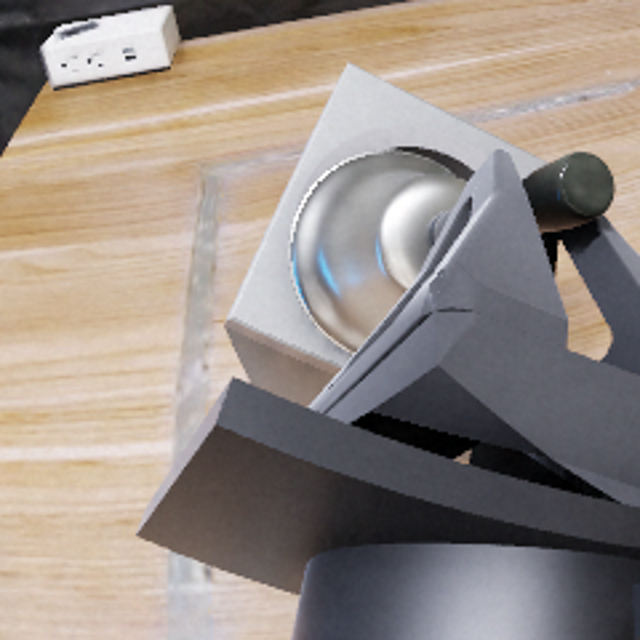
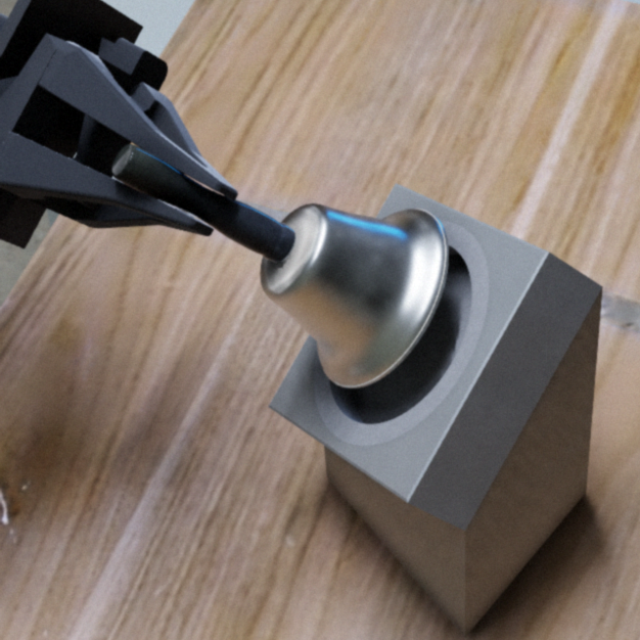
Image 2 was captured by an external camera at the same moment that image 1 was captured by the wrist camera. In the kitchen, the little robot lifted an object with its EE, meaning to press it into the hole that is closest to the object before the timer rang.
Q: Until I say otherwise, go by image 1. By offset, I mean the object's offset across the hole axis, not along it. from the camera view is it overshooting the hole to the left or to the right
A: to the left

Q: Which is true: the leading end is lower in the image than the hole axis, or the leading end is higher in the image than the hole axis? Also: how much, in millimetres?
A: lower, 6.8 mm

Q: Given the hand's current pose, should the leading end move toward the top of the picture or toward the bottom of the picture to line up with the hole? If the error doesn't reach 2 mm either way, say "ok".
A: up

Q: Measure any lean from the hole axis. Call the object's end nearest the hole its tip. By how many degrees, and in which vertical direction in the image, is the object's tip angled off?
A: 5° up
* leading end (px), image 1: [396, 256]
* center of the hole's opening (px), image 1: [420, 245]
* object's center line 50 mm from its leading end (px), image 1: [446, 238]
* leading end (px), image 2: [384, 298]
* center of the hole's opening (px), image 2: [398, 331]
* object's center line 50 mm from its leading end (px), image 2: [286, 246]
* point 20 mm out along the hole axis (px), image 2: [362, 310]
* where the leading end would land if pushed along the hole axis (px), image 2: [396, 305]
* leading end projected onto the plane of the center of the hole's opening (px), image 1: [391, 259]

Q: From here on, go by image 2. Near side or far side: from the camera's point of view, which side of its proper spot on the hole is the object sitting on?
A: Far side
